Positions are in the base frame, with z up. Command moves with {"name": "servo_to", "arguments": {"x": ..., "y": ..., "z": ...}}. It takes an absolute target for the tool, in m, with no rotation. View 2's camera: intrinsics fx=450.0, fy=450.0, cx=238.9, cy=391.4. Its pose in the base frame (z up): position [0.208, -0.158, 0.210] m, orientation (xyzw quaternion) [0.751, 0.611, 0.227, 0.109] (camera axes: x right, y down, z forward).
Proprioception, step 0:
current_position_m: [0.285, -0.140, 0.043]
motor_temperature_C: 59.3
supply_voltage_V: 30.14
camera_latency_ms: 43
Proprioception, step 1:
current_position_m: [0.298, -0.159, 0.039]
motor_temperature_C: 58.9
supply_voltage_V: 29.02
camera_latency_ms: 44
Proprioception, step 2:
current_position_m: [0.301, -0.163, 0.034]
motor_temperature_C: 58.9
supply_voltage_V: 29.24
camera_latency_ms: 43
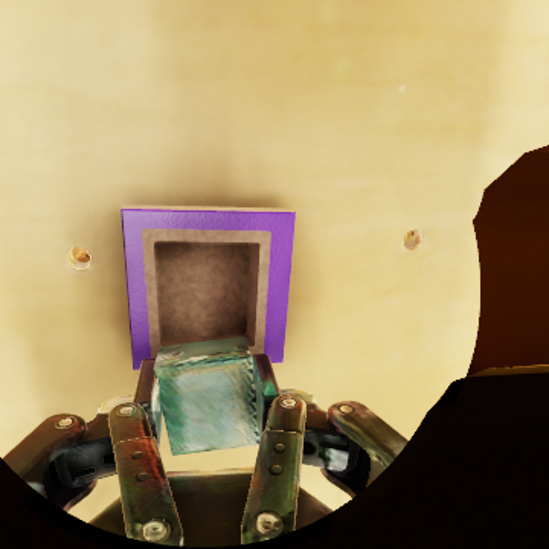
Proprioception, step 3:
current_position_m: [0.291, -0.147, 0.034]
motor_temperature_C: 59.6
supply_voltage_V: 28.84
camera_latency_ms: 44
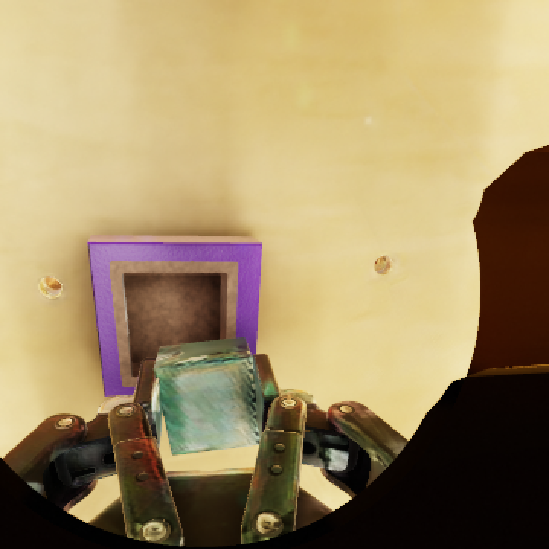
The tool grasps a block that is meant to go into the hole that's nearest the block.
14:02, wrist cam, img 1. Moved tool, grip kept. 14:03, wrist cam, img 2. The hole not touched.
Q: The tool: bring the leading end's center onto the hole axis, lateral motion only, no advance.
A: {"name": "servo_to", "arguments": {"x": 0.264, "y": -0.155, "z": 0.034}}
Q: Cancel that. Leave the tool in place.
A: {"name": "servo_to", "arguments": {"x": 0.291, "y": -0.147, "z": 0.034}}
